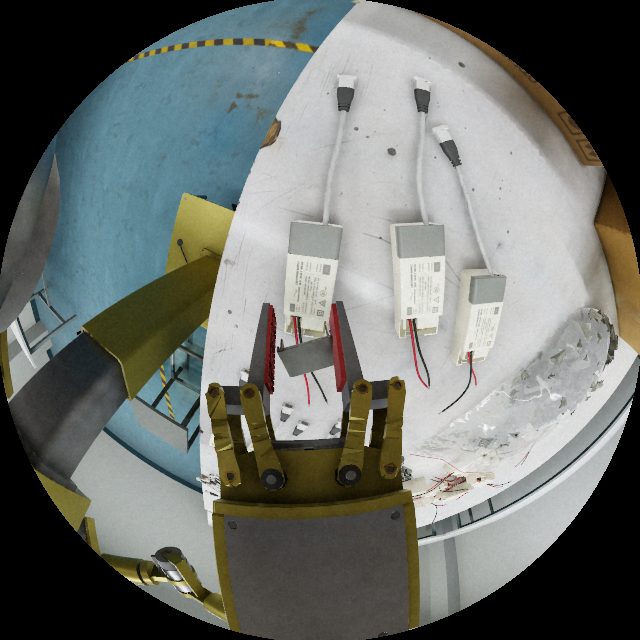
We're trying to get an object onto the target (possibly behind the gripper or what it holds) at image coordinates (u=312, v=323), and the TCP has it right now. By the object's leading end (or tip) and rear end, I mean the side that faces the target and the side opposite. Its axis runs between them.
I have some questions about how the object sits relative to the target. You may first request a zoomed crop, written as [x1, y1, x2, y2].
[270, 290, 370, 390]
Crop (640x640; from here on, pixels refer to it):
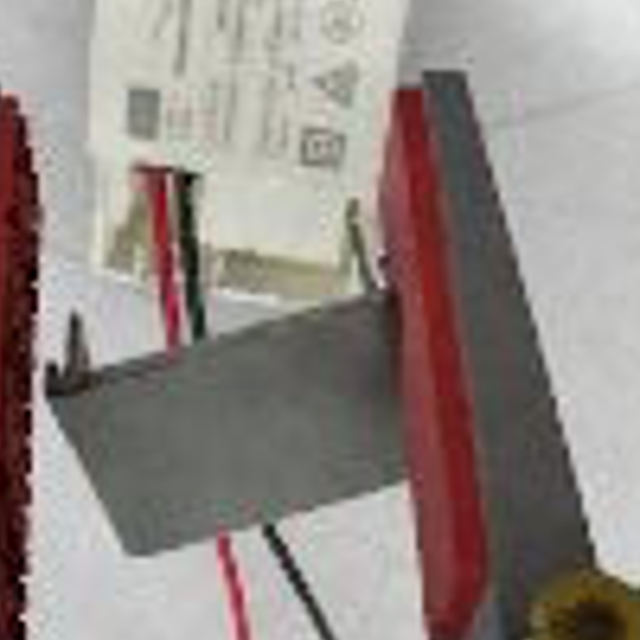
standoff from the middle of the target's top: 30.8 mm
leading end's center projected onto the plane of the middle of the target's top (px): [273, 217]

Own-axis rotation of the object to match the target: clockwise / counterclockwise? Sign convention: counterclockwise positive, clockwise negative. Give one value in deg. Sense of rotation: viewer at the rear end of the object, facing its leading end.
-24

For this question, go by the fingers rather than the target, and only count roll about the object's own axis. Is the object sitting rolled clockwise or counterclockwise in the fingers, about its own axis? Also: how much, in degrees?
18° counterclockwise
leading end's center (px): [242, 344]
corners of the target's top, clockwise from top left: [203, 165], [350, 186], [339, 267], [197, 246]
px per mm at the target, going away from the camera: 6.3
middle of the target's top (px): [272, 217]
